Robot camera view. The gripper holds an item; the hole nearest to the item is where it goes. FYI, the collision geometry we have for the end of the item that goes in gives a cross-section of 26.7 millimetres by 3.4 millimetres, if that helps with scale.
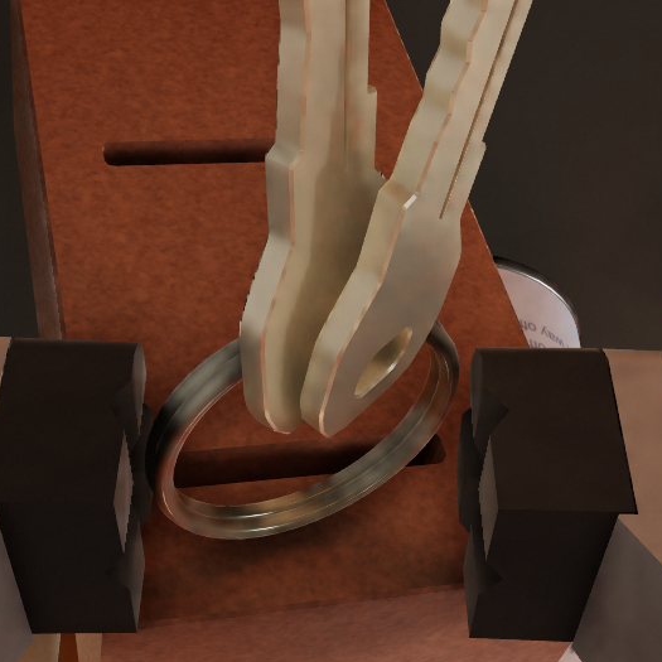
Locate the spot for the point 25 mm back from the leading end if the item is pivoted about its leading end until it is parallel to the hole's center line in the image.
(349, 329)
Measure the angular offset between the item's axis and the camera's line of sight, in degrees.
33
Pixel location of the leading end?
(297, 514)
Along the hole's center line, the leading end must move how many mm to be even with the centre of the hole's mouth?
2 mm
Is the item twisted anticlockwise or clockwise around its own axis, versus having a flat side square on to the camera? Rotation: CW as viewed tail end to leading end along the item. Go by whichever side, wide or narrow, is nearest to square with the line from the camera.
Anticlockwise
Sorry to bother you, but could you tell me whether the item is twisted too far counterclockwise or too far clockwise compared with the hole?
Counterclockwise
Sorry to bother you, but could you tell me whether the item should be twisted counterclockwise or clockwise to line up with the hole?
Clockwise
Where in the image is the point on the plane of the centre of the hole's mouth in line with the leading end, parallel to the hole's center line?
(293, 526)
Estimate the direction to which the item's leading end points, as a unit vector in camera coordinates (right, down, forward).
[-0.06, 0.62, 0.78]
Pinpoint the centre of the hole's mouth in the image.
(306, 458)
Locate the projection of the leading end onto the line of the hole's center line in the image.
(309, 446)
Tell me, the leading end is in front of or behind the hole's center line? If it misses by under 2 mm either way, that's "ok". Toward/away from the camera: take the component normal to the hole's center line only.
In front
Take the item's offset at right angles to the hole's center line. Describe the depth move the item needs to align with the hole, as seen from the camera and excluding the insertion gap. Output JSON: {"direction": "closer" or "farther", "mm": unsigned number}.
{"direction": "farther", "mm": 8}
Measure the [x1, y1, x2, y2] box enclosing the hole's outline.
[157, 429, 448, 489]
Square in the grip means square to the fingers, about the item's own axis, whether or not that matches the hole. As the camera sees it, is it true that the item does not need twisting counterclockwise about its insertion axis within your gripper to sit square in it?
Yes
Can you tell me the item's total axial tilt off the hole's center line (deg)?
6
